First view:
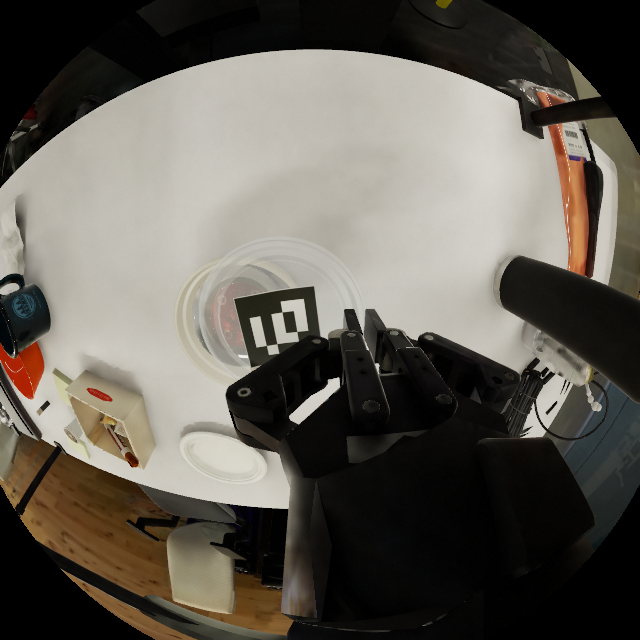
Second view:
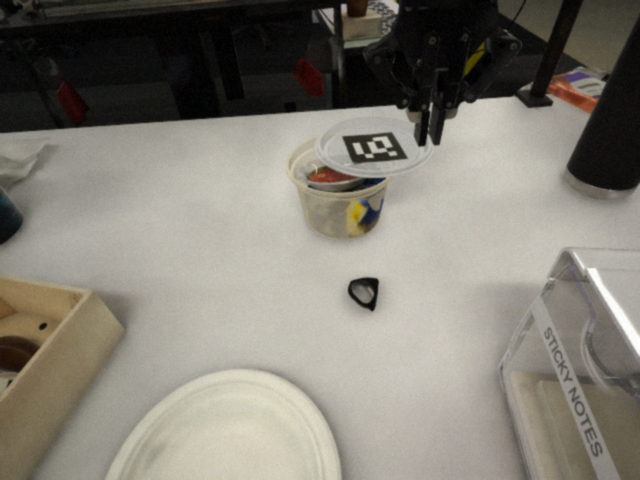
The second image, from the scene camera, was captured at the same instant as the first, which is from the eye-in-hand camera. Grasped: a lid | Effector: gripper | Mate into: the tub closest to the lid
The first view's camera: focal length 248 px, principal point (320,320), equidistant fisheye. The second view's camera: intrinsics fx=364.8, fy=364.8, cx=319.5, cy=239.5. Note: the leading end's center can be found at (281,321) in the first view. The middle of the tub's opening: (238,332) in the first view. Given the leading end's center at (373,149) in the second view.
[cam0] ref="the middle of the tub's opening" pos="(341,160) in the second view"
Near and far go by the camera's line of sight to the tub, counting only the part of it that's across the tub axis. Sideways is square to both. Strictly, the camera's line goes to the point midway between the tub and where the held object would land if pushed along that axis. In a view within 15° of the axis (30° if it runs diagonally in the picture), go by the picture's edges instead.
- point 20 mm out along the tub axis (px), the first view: (231,344)
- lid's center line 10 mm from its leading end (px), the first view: (279,327)
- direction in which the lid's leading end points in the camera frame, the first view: [-0.04, -0.38, 0.92]
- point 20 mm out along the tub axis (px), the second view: (340,142)
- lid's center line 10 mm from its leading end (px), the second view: (373,141)
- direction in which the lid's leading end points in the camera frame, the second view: [0.06, 0.72, 0.69]
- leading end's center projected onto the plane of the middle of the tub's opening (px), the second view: (372,152)
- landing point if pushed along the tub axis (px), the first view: (281,319)

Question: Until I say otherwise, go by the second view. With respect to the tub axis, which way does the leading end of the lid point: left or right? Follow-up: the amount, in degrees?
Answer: 0°

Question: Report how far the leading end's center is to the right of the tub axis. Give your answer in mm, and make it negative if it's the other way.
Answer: +32.4

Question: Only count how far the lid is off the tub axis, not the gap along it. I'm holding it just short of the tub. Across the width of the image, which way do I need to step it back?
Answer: To the left.

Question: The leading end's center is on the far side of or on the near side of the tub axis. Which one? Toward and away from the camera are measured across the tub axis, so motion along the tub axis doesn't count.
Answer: far side
